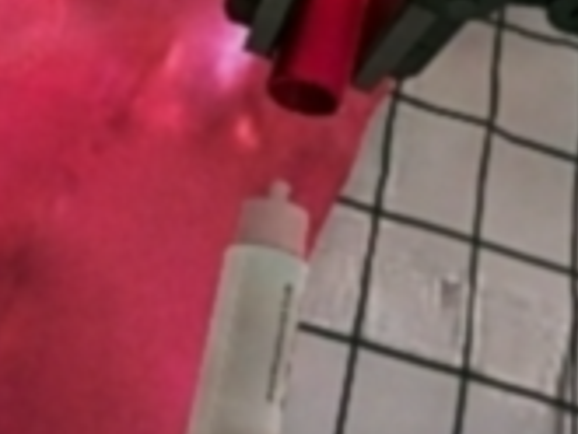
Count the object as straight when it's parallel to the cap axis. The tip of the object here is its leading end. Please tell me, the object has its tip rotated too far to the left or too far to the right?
Too far to the left.

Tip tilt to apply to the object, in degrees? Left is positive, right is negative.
-4.5°

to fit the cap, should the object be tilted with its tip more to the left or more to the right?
right
